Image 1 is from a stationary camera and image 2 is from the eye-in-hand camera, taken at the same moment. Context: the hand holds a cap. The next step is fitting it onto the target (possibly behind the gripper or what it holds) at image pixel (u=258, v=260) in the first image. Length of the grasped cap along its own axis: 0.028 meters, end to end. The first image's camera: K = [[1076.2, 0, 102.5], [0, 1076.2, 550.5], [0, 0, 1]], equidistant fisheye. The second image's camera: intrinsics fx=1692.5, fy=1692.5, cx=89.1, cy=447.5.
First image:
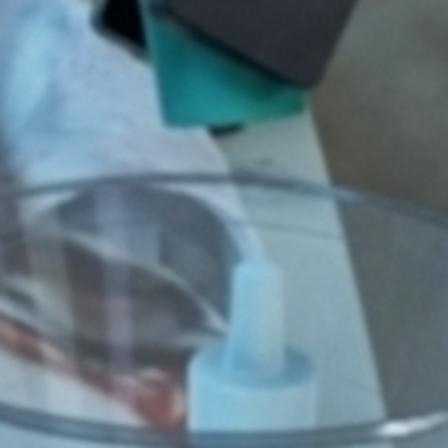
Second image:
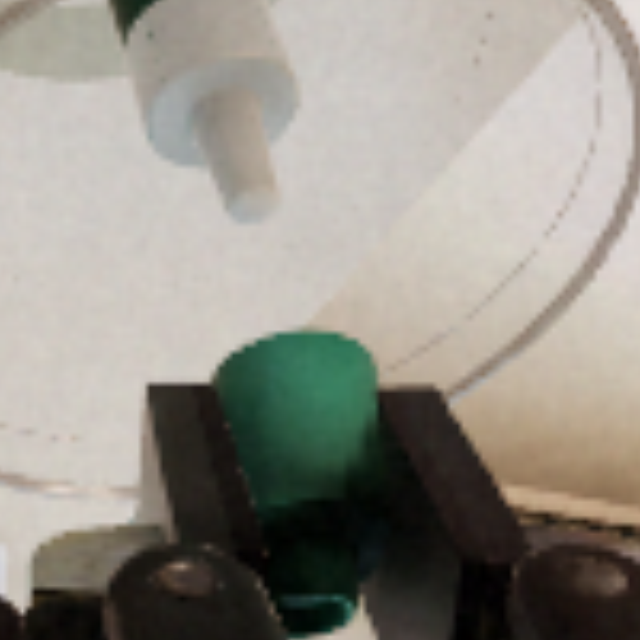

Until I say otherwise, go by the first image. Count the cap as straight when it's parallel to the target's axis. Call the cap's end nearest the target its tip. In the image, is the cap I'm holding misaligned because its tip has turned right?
Yes
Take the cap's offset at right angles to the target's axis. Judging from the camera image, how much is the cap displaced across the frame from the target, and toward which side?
4 mm toward the left
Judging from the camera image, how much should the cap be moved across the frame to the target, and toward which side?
4 mm toward the right
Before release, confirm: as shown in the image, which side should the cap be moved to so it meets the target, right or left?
Right
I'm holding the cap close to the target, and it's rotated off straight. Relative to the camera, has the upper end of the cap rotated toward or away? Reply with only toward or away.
away
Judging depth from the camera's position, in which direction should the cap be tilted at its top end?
Toward the camera's position
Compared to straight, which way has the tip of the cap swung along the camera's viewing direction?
Toward the camera
